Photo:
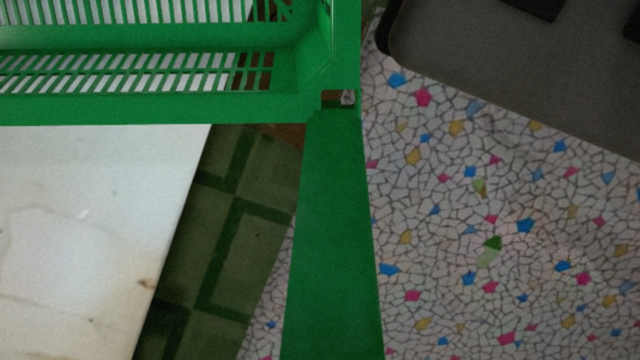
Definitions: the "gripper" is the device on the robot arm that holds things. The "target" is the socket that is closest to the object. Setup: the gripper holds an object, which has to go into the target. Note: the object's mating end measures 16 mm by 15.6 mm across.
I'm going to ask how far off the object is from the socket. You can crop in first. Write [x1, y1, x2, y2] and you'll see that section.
[240, 30, 430, 220]
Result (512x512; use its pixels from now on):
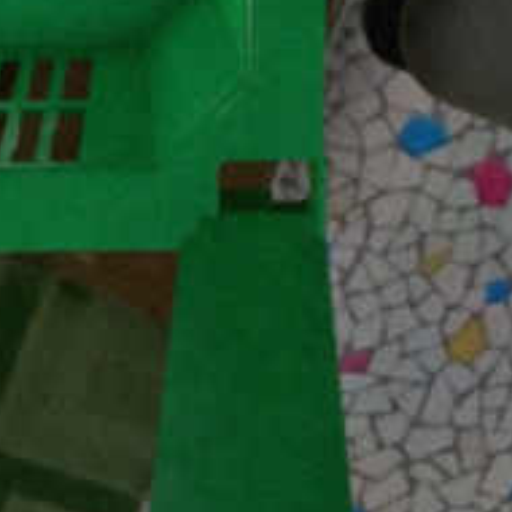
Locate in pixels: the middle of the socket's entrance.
[267, 208]
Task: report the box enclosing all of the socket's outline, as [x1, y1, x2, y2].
[216, 159, 318, 256]
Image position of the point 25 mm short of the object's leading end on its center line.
[255, 342]
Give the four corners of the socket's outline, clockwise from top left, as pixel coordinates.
[216, 161], [318, 159], [317, 254], [218, 256]
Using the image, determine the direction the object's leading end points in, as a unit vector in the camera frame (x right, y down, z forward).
[0.02, -0.46, 0.89]
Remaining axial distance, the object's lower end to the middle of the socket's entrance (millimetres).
35 mm
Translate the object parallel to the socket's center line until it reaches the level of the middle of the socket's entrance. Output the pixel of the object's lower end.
[252, 182]
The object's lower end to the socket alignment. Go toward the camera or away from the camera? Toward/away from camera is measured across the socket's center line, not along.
Away
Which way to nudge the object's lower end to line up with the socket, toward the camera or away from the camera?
Away
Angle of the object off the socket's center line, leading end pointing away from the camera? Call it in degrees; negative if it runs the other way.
0
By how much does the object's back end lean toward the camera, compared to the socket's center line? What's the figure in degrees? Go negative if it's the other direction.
0
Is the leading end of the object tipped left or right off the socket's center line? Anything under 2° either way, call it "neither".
neither
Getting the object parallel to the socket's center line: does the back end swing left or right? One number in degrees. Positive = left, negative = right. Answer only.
-1
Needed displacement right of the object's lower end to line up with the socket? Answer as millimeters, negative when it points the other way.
2
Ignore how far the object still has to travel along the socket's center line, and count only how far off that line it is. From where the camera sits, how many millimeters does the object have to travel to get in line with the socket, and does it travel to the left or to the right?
2 mm, to the right
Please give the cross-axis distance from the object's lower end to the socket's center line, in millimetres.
5 mm
